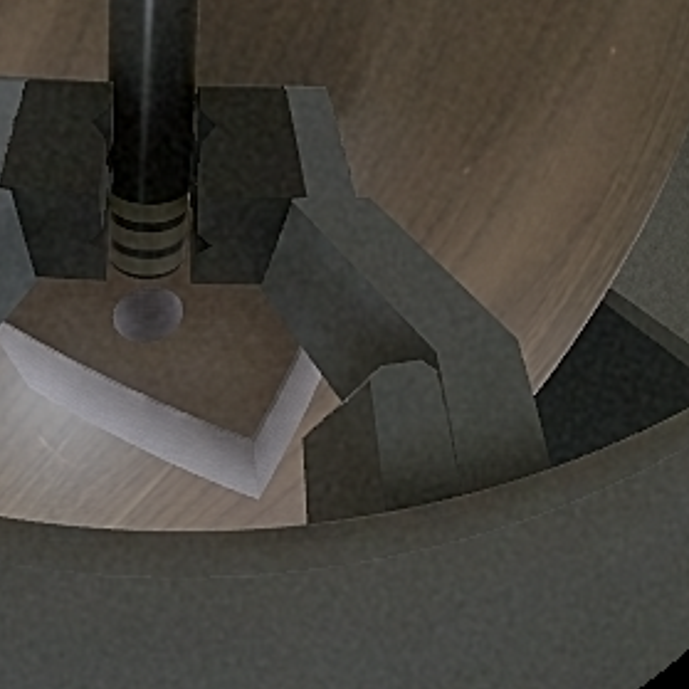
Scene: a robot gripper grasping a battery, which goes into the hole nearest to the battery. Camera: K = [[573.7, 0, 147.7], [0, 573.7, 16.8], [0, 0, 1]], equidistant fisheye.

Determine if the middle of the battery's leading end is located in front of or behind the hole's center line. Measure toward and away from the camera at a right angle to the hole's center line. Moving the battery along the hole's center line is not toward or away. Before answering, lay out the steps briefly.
Leading end at [145, 263], hole at [147, 313]
Gap along the axis ≈ 15.4 mm
Pushed straight in, it lands at [163, 324]
Its miss has a component of 14.7 px toward the viewer
Scale that way ≈ 5.06 px/mm
Offset = 14.7 / 5.06 = 2.9 mm
Answer: In front

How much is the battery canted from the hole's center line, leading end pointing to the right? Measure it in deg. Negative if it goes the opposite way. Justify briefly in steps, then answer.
Leading end at [145, 263]
30 mm back along its center line: [152, 51]
If it were straight, that would be at [96, 76]
The difference has a component of 63.2 px to the right
At about 9.15 px/mm, that's 63.2 / 9.15 = 6.9 mm
Its tail end leans asin(6.9 / 30) = 13° that way, so its leading end points to the left
Answer: -13

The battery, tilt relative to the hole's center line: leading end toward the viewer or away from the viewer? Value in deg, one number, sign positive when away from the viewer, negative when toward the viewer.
-9
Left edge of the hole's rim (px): [113, 322]
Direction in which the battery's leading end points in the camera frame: [-0.03, 0.97, 0.24]
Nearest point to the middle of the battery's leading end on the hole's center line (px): [128, 251]
